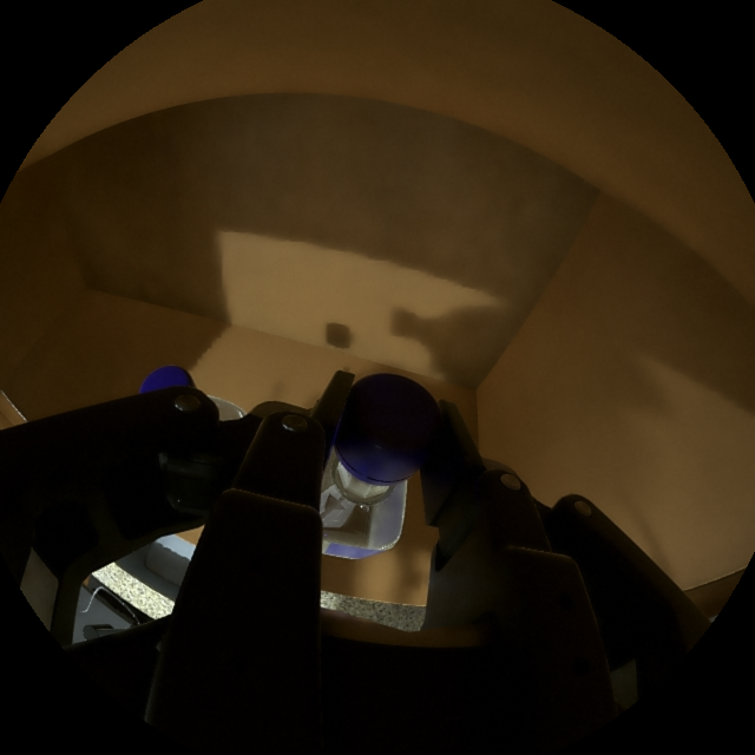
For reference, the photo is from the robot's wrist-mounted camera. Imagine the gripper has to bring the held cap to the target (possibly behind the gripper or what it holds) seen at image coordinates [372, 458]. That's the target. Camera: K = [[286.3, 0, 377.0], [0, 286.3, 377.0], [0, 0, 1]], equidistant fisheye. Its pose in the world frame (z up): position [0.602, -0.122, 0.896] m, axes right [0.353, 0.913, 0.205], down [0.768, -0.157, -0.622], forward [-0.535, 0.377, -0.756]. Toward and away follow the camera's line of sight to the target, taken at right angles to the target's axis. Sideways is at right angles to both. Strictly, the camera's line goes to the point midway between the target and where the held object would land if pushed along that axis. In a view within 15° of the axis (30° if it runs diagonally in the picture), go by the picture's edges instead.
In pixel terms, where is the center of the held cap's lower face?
[379, 443]

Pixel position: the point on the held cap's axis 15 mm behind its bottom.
[393, 417]

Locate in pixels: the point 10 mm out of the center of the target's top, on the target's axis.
[377, 448]

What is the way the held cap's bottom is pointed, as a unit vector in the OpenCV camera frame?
[-0.26, 0.67, 0.70]

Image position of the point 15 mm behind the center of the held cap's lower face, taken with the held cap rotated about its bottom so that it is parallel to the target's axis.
[390, 420]

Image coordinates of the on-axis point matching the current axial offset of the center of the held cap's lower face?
[386, 430]

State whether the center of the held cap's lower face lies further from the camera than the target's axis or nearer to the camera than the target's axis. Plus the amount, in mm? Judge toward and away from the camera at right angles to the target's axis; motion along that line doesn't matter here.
Nearer, 5.6 mm

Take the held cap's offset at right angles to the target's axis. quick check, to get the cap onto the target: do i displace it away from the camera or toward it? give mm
away from the camera, 5.6 mm

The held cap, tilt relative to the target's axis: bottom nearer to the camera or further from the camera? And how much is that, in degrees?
Nearer, 5°

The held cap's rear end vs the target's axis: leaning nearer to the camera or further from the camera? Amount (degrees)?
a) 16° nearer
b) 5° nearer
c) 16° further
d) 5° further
d

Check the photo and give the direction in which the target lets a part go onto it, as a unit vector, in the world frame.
[0.00, 0.00, -1.00]

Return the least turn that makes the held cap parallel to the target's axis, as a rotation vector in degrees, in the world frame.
[4, 3, 0]

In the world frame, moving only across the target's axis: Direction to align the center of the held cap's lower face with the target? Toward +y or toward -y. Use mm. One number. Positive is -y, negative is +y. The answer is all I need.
-4.0

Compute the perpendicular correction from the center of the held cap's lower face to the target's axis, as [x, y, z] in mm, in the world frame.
[-3.9, 4.0, 0.0]
